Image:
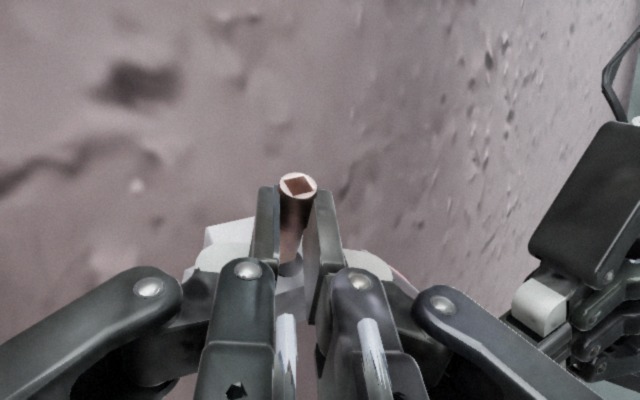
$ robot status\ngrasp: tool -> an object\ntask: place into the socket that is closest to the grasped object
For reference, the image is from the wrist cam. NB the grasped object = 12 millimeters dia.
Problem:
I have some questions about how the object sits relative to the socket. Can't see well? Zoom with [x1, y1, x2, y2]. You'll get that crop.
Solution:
[160, 130, 350, 320]
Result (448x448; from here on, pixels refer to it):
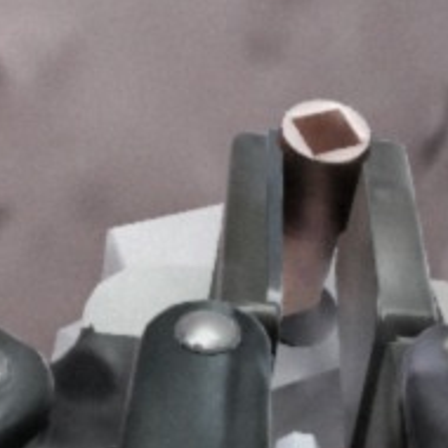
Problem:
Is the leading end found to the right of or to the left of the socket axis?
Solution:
left
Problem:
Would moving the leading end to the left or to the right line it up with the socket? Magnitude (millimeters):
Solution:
right, 1.4 mm
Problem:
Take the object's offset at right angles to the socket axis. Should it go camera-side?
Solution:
No.
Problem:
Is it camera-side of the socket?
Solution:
Yes.
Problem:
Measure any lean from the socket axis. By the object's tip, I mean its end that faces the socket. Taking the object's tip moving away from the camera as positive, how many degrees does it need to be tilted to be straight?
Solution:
4°
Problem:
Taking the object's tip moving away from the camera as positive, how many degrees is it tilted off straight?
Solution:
-4°
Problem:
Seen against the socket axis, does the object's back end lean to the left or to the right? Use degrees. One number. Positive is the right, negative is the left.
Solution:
-6
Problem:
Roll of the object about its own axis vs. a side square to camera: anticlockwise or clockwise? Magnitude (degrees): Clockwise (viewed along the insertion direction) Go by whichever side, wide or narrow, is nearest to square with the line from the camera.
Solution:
anticlockwise, 34 degrees
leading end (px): (292, 296)
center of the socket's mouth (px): (296, 309)
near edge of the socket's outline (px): (282, 344)
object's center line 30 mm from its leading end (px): (321, 152)
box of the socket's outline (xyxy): [254, 273, 337, 347]
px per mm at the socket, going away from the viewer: 5.5
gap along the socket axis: 7.2 mm
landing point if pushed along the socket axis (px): (282, 320)
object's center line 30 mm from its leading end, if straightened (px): (341, 171)
